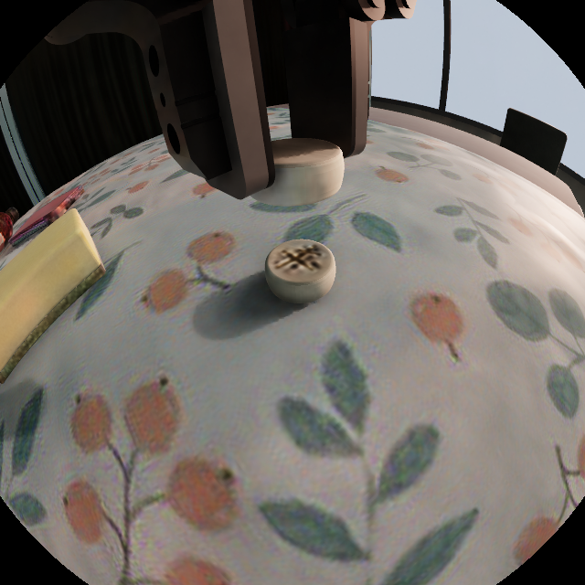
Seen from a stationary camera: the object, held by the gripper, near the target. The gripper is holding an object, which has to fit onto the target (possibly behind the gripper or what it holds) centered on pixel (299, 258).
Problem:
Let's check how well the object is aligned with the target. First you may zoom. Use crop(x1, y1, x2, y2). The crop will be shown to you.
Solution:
crop(190, 100, 420, 330)
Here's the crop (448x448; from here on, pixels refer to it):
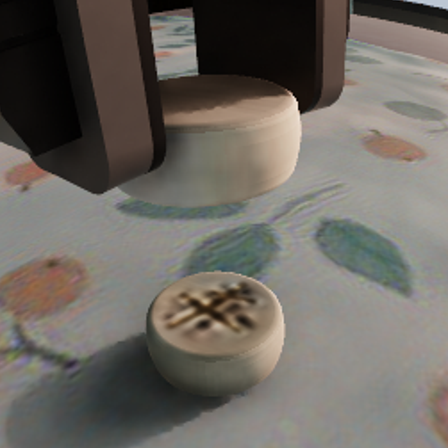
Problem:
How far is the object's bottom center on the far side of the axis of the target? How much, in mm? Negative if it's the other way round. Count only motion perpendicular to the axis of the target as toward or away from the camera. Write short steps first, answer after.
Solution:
Bottom at (202, 167), target at (213, 309)
Gap along the axis ≈ 28.5 mm
Pushed straight on, it lands at (213, 324)
Its miss has a component of 15.4 px towards the camera
Scale that way ≈ 3.89 px/mm
Offset = 15.4 / 3.89 = 4.0 mm
Answer: -4.0
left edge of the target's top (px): (144, 314)
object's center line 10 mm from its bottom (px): (197, 95)
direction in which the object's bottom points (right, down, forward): [0.07, 0.64, 0.76]
